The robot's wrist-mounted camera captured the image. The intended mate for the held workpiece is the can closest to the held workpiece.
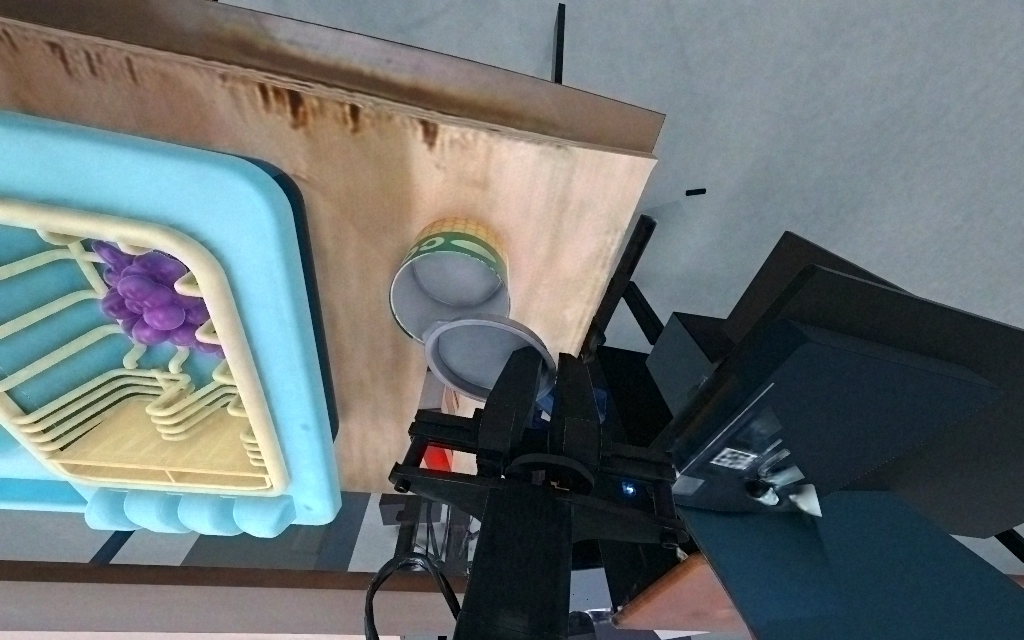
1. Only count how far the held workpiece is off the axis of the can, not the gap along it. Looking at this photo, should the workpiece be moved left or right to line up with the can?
It should be moved left.
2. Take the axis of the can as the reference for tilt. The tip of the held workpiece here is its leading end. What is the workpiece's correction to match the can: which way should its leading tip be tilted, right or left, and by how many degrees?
Left, 11 degrees
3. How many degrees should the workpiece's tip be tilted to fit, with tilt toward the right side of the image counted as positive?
-11°
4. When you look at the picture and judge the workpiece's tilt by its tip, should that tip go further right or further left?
The tip should go further left.
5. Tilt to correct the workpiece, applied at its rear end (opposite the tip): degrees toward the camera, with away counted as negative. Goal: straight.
12°
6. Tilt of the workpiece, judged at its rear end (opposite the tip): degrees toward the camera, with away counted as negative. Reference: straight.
-12°
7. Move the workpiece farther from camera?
No
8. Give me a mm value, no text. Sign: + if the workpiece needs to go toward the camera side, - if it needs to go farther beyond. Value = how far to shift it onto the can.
7.4
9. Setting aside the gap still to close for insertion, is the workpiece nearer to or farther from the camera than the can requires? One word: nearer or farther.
farther
